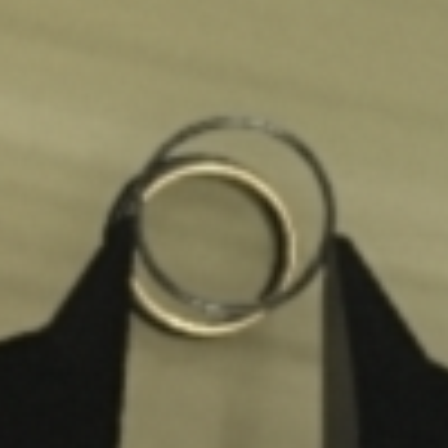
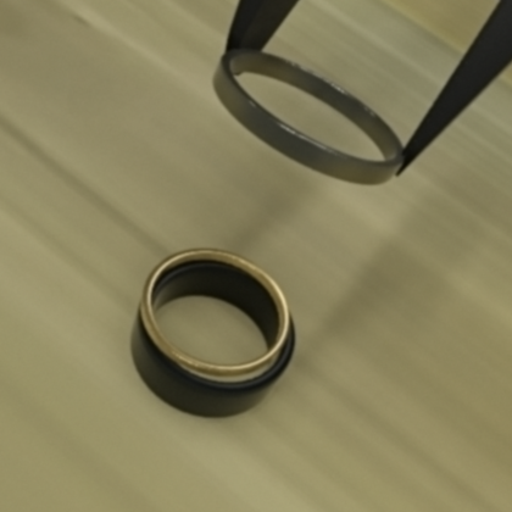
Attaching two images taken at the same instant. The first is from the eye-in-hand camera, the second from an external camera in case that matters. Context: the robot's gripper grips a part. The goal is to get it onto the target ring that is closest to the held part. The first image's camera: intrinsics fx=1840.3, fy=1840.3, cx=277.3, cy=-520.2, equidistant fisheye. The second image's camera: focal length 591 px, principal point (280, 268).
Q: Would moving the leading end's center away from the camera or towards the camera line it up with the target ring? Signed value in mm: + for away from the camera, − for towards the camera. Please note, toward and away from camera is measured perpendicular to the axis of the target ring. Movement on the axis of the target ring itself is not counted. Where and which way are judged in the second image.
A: -0.3
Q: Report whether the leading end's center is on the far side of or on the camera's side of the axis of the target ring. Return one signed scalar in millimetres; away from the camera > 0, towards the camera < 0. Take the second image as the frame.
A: 0.3
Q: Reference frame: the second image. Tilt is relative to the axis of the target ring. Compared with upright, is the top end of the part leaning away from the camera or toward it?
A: away
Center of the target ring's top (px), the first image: (210, 248)
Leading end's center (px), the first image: (232, 215)
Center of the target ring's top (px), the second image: (219, 304)
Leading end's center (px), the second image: (305, 123)
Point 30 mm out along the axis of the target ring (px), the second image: (295, 139)
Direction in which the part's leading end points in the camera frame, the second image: [-0.45, 0.72, 0.53]
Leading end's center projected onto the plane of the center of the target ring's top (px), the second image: (221, 304)
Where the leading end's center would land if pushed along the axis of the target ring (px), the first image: (208, 250)
